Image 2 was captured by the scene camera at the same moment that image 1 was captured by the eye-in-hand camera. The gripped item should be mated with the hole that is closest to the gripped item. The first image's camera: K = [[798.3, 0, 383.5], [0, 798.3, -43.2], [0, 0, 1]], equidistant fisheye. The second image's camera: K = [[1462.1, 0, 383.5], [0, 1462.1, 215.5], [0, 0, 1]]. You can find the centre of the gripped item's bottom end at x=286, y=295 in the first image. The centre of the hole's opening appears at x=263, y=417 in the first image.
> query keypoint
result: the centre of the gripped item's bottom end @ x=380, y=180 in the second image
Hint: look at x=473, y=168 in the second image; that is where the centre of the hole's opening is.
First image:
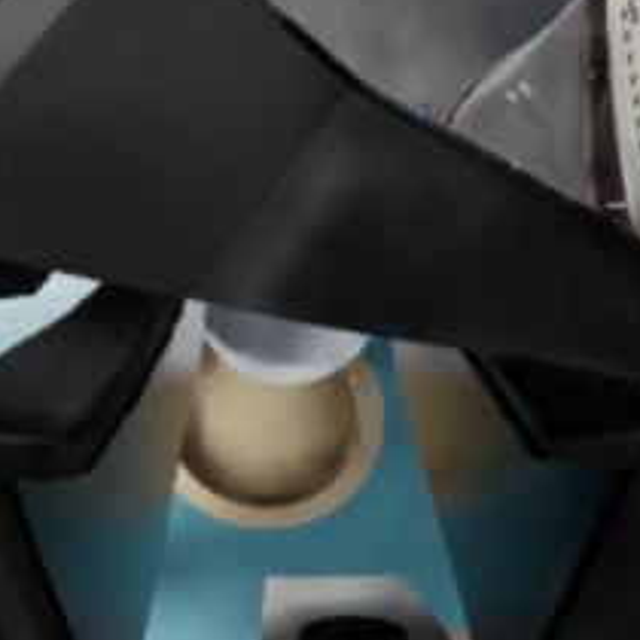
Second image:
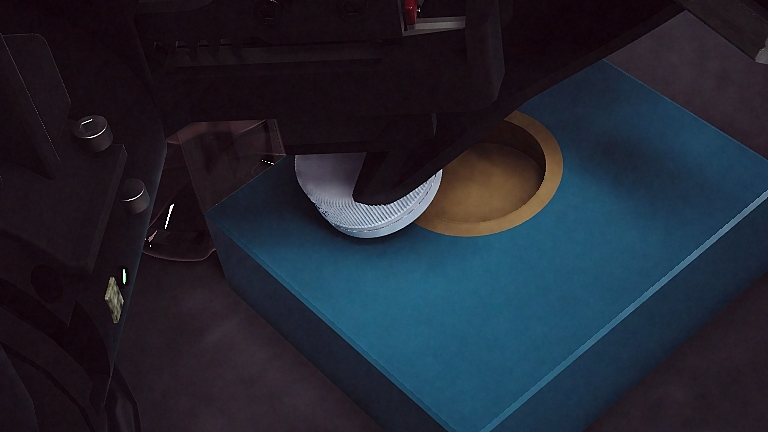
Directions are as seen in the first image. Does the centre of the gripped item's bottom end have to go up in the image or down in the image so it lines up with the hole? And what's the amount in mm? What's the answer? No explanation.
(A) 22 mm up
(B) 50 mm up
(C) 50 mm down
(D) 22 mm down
D
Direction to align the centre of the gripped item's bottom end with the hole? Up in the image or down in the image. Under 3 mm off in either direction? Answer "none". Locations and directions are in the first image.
Down
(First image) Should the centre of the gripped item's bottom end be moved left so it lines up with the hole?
Yes
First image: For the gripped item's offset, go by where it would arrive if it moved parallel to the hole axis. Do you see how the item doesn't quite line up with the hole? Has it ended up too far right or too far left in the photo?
It's ended up too far right.
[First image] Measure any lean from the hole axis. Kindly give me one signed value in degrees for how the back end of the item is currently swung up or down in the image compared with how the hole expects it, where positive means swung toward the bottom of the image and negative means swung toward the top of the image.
-16°
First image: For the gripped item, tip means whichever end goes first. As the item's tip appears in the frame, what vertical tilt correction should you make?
Tip tilted up
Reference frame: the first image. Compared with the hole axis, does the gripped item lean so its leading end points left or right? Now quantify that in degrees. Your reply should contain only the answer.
Left, 1°
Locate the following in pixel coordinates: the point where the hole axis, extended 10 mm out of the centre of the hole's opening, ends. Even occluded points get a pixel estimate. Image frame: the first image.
x=261, y=427
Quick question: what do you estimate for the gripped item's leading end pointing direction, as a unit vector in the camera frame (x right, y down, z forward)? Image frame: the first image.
[-0.12, 0.64, 0.76]
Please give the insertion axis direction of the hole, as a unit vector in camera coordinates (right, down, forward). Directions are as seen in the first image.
[-0.11, 0.40, 0.91]
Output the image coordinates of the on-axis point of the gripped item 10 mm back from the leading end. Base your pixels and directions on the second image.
x=363, y=157
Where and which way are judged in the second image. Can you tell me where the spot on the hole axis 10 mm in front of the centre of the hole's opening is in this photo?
x=469, y=138
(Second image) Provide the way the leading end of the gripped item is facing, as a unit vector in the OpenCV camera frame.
[0.38, 0.50, 0.78]
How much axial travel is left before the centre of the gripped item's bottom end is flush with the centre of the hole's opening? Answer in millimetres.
8 mm
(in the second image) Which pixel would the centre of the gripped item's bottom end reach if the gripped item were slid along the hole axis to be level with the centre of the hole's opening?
x=385, y=203
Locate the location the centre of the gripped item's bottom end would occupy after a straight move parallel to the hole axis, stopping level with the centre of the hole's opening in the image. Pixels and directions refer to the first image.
x=286, y=295
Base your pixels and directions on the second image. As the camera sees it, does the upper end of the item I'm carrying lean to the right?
No
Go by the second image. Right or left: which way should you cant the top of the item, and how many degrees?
Right, 15 degrees
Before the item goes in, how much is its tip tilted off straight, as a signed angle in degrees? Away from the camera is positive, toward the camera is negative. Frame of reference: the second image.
+7°
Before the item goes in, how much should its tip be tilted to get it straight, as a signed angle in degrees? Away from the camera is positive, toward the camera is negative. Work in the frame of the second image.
-7°
